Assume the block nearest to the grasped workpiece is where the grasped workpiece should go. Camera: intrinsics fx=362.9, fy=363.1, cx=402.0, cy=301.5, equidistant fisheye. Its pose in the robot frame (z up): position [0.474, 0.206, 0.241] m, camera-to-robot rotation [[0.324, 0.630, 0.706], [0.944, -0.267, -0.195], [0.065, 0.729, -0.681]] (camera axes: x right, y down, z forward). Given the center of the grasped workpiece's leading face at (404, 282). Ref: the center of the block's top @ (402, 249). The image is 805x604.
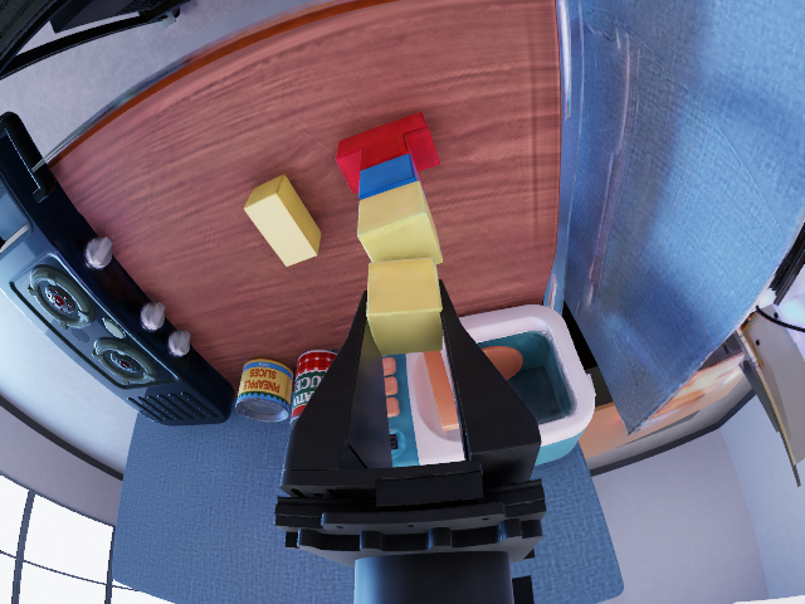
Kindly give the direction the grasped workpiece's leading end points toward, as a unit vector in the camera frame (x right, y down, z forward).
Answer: [-0.03, -0.76, 0.65]
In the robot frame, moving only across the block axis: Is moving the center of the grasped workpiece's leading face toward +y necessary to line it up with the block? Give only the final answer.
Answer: yes
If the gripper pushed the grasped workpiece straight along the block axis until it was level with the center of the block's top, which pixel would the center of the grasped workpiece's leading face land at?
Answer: (404, 277)
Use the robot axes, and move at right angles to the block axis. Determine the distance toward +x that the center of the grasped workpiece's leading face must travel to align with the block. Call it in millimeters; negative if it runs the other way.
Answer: -16
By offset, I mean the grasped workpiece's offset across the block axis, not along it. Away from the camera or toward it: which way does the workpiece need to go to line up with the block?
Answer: toward
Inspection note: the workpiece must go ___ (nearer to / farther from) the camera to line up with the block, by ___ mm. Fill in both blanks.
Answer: Nearer to, 17 mm
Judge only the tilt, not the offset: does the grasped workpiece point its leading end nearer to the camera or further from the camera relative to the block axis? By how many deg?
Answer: 2° nearer
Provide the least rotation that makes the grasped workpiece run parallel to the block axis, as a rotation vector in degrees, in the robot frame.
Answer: [-3, -2, 0]
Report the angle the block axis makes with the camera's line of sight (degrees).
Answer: 39
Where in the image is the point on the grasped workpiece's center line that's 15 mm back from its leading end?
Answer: (405, 307)
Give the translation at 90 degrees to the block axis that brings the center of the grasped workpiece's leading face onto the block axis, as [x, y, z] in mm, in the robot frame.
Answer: [-16.1, 4.6, 0.0]
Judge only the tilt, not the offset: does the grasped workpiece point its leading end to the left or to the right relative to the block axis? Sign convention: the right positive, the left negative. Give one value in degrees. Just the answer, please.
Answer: 2
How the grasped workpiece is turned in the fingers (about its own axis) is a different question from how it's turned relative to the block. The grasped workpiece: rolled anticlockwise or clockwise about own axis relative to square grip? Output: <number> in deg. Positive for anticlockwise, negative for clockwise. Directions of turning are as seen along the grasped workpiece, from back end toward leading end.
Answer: -6
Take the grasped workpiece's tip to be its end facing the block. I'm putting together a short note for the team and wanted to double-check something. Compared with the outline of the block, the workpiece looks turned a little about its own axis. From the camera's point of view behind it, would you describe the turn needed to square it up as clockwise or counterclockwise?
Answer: Counterclockwise
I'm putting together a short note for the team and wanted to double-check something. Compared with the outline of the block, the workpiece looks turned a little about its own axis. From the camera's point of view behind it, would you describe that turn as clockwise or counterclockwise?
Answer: Clockwise
